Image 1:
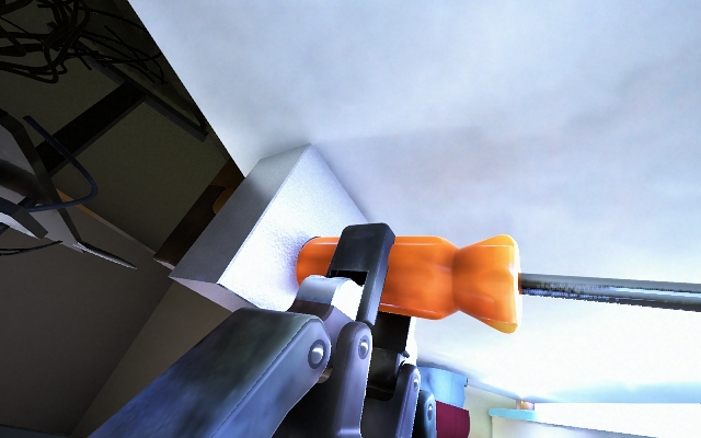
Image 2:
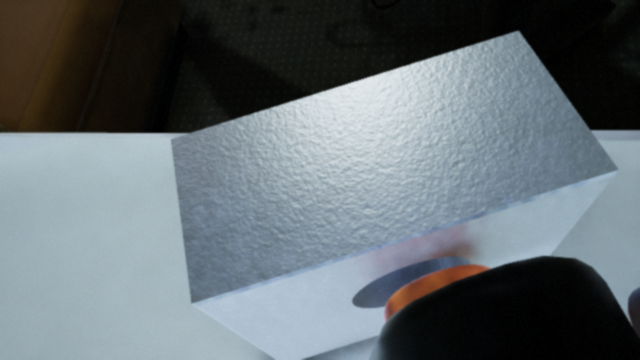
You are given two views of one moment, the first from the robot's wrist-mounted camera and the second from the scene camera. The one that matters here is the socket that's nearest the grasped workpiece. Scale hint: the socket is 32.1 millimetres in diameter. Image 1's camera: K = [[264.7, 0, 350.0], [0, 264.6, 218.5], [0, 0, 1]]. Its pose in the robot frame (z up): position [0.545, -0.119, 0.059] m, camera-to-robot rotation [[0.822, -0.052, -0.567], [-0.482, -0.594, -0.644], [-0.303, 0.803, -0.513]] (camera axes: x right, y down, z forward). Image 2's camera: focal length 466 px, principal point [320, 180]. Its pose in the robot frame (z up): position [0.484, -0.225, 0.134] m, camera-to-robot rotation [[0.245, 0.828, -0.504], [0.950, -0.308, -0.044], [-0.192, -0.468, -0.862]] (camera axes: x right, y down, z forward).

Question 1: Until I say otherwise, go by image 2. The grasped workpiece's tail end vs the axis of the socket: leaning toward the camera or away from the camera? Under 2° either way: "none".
none
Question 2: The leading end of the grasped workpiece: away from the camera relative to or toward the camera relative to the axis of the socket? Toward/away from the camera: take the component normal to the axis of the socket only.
Toward
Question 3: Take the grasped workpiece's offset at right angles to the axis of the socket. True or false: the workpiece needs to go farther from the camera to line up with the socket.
True
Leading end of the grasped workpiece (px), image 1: [314, 267]
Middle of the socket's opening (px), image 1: [318, 266]
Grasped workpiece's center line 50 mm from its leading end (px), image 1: [407, 274]
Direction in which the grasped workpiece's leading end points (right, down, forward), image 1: [-0.81, 0.05, 0.58]
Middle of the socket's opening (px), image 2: [411, 284]
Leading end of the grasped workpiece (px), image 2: [436, 285]
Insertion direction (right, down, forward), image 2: [-0.26, -0.82, 0.51]
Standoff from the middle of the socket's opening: 3 mm
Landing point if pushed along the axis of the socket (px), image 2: [431, 274]
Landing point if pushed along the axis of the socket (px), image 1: [309, 267]
